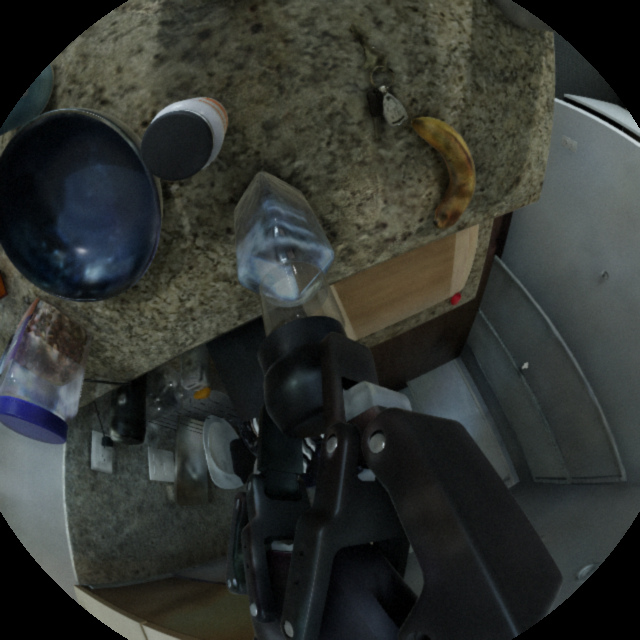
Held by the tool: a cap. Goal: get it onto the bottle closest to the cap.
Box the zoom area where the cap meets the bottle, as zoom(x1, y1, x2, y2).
zoom(220, 280, 380, 440)
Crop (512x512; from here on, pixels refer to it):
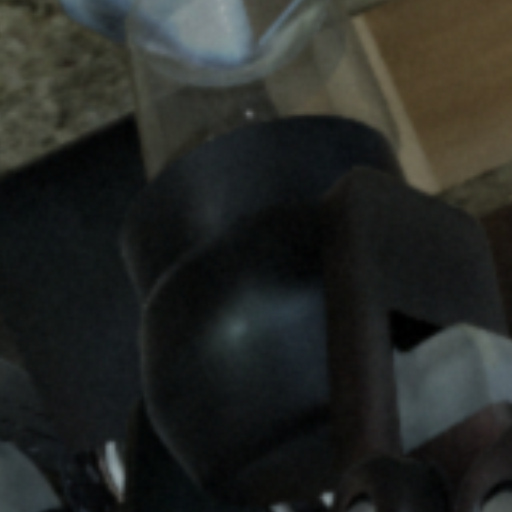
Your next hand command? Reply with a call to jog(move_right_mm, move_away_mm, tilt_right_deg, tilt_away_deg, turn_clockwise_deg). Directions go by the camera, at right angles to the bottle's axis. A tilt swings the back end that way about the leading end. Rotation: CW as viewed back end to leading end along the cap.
jog(4.2, 3.3, -4, 0, 0)
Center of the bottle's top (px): (281, 187)
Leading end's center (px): (263, 214)
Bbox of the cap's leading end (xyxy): [120, 113, 397, 293]
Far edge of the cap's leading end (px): (284, 277)
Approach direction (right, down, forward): [-0.27, -0.76, 0.59]
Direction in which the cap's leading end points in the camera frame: [-0.34, -0.73, 0.59]
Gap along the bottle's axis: 6.2 mm
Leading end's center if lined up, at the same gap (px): (290, 216)
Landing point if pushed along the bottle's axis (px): (254, 183)
